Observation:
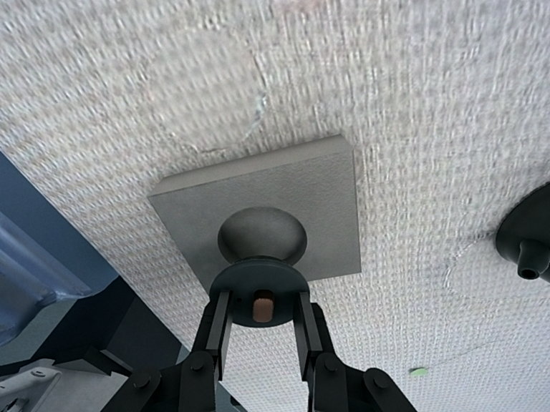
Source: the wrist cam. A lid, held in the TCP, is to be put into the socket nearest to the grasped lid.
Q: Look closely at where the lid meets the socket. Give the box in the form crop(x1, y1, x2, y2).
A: crop(150, 170, 330, 350)
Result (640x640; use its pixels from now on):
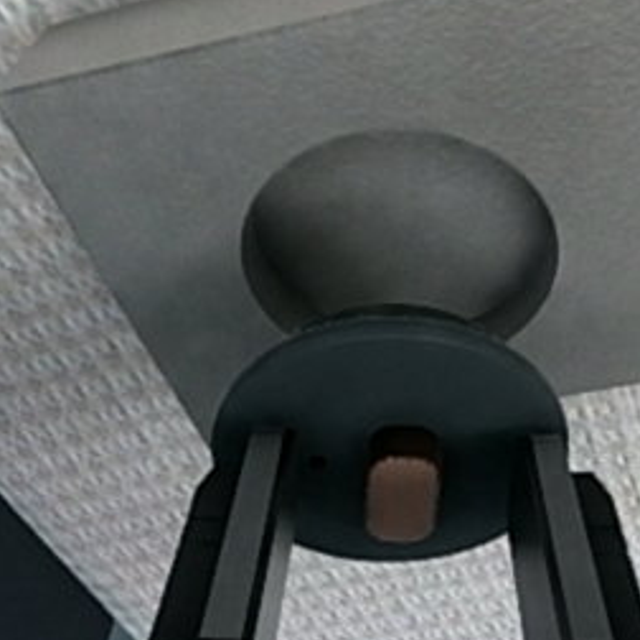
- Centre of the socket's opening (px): (400, 262)
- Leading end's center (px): (393, 401)
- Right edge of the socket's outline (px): (557, 268)
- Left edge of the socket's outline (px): (240, 255)
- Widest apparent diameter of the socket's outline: 318 px
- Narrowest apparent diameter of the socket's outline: 242 px
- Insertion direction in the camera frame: [-0.01, -0.54, 0.84]
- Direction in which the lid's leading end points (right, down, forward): [-0.03, -0.53, 0.85]
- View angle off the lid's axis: 50°
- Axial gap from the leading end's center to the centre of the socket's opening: 24 mm
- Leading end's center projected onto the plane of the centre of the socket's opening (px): (398, 306)

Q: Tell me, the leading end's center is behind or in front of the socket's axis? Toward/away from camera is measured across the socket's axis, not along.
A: Behind

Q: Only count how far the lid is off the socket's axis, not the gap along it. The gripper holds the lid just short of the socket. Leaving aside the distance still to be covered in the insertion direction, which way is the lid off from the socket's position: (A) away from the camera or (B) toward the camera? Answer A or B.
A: A
